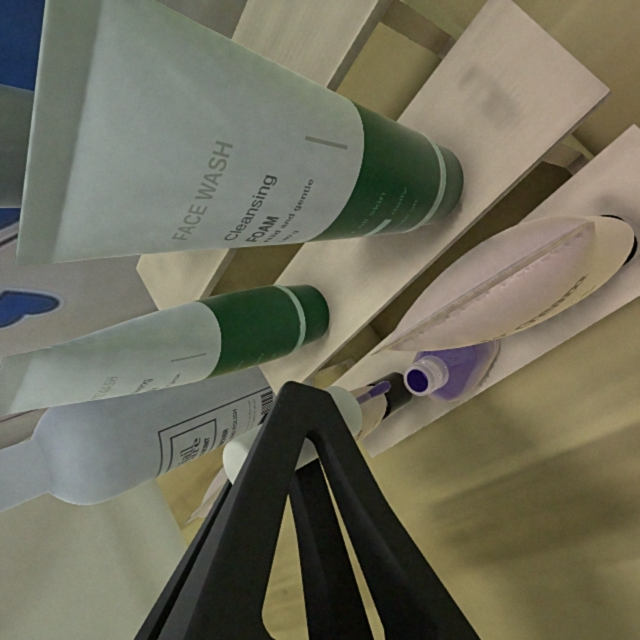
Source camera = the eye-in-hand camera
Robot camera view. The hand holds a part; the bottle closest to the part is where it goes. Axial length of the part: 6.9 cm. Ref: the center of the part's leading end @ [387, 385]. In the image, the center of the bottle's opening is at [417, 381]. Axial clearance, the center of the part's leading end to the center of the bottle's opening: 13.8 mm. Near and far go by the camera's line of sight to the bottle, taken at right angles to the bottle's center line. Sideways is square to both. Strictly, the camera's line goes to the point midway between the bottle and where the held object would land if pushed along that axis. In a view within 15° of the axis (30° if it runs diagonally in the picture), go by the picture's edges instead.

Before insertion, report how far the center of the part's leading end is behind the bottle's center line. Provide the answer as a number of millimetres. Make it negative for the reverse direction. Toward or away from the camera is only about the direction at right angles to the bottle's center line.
2.6
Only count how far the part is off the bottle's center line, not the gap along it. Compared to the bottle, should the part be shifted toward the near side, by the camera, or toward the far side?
Toward the near side, 2.6 mm.
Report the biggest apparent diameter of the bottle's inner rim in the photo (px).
24 px
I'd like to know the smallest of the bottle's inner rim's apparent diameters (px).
20 px
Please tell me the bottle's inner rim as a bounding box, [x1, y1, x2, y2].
[406, 369, 427, 392]
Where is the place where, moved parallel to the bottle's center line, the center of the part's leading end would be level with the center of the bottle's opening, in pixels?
[406, 374]
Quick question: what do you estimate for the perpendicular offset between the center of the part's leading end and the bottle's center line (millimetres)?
4.9 mm
